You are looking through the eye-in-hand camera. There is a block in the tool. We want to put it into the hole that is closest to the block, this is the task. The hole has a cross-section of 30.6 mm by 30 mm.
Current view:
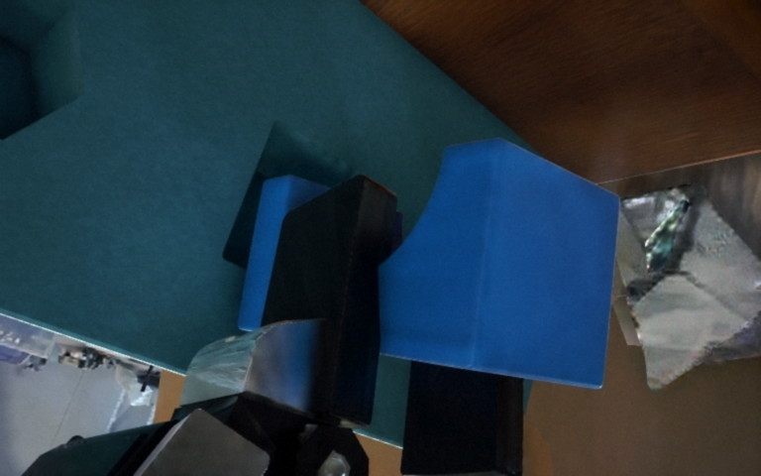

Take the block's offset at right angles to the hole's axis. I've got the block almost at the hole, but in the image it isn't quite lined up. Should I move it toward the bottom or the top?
top
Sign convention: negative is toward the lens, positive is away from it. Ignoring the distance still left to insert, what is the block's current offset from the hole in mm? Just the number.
-1
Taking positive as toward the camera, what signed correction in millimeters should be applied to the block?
-1 mm
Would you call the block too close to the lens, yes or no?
Yes
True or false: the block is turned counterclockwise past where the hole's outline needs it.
True
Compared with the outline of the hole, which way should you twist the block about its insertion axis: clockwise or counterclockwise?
Twist it clockwise.
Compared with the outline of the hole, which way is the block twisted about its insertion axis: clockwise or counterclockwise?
It's twisted counterclockwise.
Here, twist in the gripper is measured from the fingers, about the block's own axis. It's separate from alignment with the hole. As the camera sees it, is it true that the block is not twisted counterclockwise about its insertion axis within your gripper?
No
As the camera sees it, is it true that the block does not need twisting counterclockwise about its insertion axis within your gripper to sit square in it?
Yes
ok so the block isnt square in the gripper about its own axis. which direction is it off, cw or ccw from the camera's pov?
ccw
